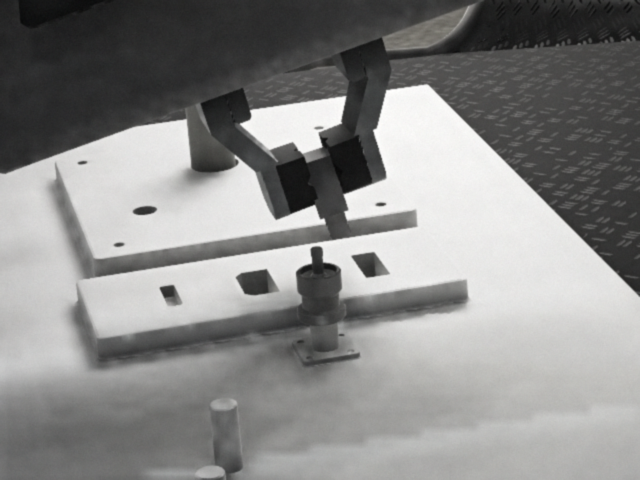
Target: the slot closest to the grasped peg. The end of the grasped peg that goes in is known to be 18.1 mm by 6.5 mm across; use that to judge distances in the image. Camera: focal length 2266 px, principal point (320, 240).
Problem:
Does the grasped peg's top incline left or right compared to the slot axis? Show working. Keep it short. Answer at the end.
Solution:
Bottom at (337, 227)
20 mm back along its center line: (319, 171)
If it were straight, that would be at (333, 168)
The difference has a component of 13.6 px left
At about 3.19 px/mm, that's 13.6 / 3.19 = 4.3 mm
Its top leans asin(4.3 / 20) = 12° that way, so its bottom points right
Final answer: left
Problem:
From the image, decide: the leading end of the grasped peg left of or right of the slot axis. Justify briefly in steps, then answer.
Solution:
Bottom at (337, 227), slot at (370, 264)
Gap along the axis ≈ 14.1 mm
Pushed straight in, it lands at (341, 268)
Its miss has a component of 29.3 px left
Scale that way ≈ 3.13 px/mm
Offset = 29.3 / 3.13 = 9.4 mm
Final answer: left
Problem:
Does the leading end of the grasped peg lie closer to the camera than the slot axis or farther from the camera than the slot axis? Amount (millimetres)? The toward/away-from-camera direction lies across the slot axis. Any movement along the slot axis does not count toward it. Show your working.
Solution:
Bottom at (337, 227), slot at (370, 264)
Gap along the axis ≈ 14.1 mm
Pushed straight in, it lands at (341, 268)
Its miss has a component of 2.1 px closer to the camera
Scale that way ≈ 1.17 px/mm
Offset = 2.1 / 1.17 = 1.8 mm
Final answer: closer, 1.8 mm
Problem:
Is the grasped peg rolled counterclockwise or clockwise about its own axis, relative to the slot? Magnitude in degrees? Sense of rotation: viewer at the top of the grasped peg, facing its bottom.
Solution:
clockwise, 6°
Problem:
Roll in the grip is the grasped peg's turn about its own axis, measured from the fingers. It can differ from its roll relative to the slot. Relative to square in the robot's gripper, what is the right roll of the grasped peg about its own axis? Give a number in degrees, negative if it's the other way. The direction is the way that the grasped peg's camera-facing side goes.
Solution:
-6
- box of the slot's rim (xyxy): [350, 251, 390, 277]
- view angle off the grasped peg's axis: 68°
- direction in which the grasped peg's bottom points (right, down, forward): [0.29, 0.88, 0.37]
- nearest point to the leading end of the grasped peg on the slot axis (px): (367, 223)
